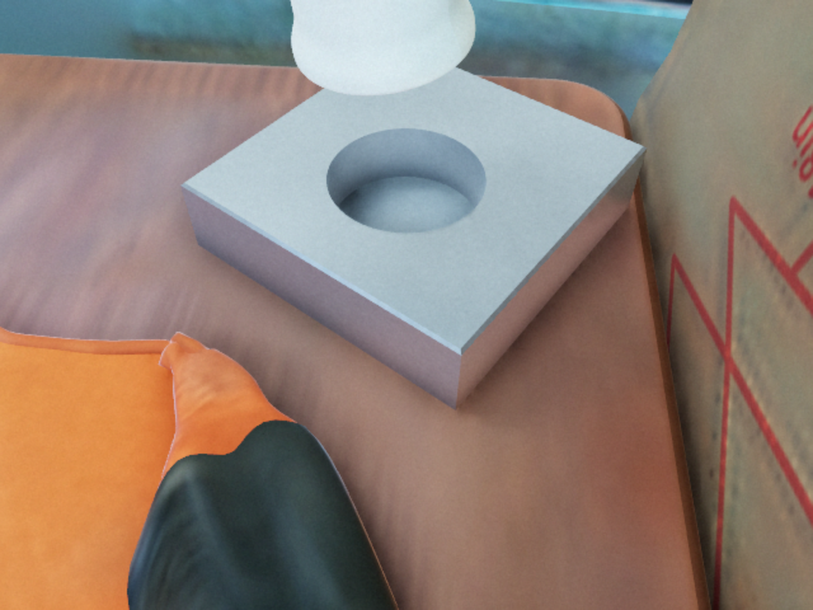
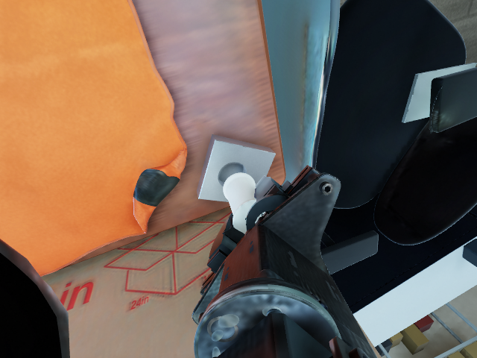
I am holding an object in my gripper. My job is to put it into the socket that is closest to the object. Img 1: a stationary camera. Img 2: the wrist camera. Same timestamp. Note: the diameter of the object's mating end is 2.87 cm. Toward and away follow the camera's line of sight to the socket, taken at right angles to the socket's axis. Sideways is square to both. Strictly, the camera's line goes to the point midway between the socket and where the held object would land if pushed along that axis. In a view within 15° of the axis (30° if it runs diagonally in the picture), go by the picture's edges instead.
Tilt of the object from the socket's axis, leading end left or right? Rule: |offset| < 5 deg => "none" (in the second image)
none

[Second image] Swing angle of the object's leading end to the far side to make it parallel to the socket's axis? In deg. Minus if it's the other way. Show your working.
If it were straight, the object would be seen about 36° from end-on
It's seen about 29° from end-on
Its tail end leans 36 - 29 = 7° to the near side, so its leading end points to the far side
So: -7

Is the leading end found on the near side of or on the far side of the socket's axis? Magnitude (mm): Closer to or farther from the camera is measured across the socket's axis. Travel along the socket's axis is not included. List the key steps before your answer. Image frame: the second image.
The second image: leading end at (239,187), socket at (232,175)
The first image: leading end at (384,42), socket at (406,177)
Let g be the gap along the axis, d the offset away from the second image's camera, and s the offset to the right in the second image
s ≈ 0.2 mm
In the second image it looks 11.5 mm out along the axis: 0.54 g + 0.84 d = 11.5
In the first image it looks 20.8 mm out along the axis: 0.77 g + 0.06 d + 0.64 s = 20.8
Solving: g = 27.1 mm, d = -3.8 mm
So: 3.8 mm to the near side
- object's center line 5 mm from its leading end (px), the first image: (380,13)
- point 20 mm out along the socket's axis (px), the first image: (407,83)
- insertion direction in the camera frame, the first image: [-0.01, 0.64, 0.77]
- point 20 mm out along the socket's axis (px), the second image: (238,186)
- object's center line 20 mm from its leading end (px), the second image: (244,198)
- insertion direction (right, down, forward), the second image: [-0.27, -0.48, 0.83]
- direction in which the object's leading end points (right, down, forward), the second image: [-0.21, -0.40, 0.89]
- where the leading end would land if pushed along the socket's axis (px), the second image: (231,173)
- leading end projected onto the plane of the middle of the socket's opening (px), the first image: (386,177)

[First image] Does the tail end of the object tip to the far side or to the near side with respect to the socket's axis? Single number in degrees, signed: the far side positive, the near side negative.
-2
